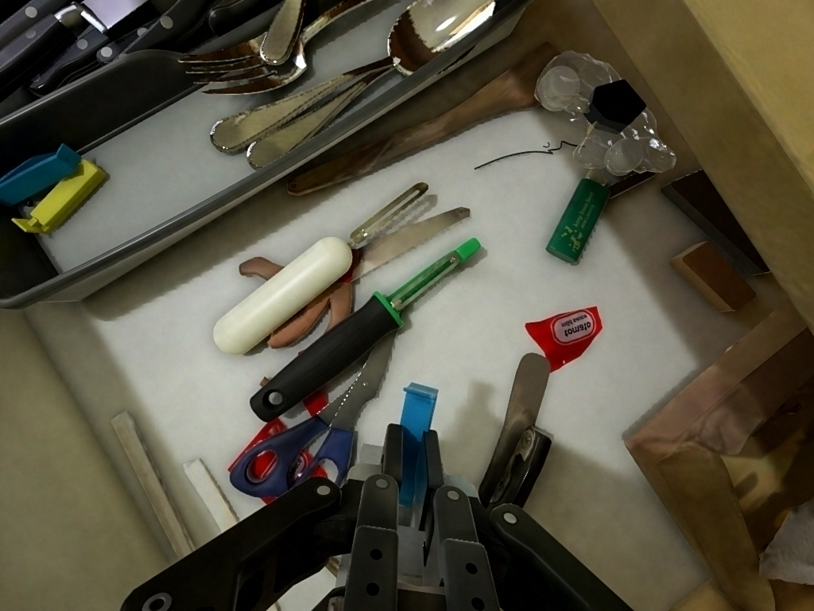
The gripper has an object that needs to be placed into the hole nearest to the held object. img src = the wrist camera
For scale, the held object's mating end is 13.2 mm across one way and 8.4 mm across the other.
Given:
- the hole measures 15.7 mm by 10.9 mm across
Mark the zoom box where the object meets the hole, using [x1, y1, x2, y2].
[310, 390, 490, 570]
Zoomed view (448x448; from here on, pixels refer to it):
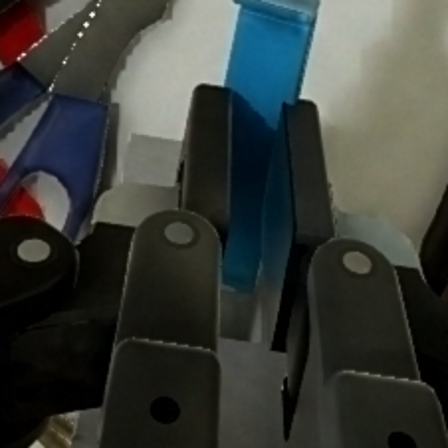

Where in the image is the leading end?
(224, 270)

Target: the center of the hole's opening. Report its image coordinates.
(220, 312)

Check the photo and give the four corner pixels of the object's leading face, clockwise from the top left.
(197, 245), (262, 267), (252, 296), (185, 273)

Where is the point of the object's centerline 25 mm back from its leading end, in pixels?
(248, 155)

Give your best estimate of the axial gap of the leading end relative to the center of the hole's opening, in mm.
6.4 mm

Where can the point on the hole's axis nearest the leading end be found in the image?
(226, 285)

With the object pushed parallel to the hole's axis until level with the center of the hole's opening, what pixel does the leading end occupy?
(218, 296)

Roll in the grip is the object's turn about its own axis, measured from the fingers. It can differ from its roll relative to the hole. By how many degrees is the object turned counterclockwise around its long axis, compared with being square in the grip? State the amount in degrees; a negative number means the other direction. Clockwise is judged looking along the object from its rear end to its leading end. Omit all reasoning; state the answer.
-14.1

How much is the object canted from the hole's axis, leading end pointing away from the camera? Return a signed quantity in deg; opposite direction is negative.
-3.9

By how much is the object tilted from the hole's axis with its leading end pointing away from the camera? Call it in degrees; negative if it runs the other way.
-3.9

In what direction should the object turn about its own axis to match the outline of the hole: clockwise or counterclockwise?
Counterclockwise

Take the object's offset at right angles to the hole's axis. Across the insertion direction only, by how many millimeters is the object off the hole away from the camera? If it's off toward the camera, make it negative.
+3.5 mm

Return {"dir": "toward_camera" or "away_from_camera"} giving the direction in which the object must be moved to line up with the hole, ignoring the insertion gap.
{"dir": "toward_camera"}
